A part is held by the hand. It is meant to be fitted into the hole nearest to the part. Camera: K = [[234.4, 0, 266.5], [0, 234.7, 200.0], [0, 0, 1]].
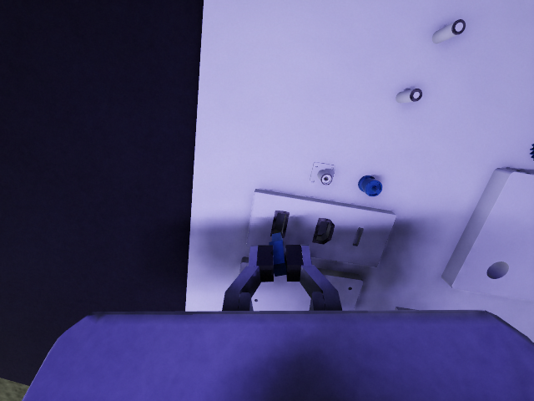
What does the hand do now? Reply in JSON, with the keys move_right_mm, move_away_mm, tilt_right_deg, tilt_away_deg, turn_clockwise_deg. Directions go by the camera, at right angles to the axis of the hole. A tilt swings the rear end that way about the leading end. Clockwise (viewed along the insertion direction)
{"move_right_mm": 1.3, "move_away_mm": -4.0, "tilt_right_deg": 1, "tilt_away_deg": -7, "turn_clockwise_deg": 24}

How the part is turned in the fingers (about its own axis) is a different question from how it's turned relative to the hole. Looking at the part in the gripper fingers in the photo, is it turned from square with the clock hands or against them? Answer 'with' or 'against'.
against

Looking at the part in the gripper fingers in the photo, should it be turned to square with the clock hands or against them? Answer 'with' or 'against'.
with

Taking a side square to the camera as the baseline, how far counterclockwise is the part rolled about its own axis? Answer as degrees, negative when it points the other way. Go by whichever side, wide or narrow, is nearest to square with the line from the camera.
13

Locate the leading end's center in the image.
(279, 243)

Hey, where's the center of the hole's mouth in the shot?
(279, 224)

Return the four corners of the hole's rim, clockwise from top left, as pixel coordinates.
(277, 212), (286, 214), (282, 235), (273, 234)

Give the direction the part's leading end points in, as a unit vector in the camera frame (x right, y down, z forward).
[0.04, -0.45, 0.89]

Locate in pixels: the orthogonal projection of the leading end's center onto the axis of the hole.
(280, 238)

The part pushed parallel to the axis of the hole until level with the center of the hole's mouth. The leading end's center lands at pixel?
(278, 228)
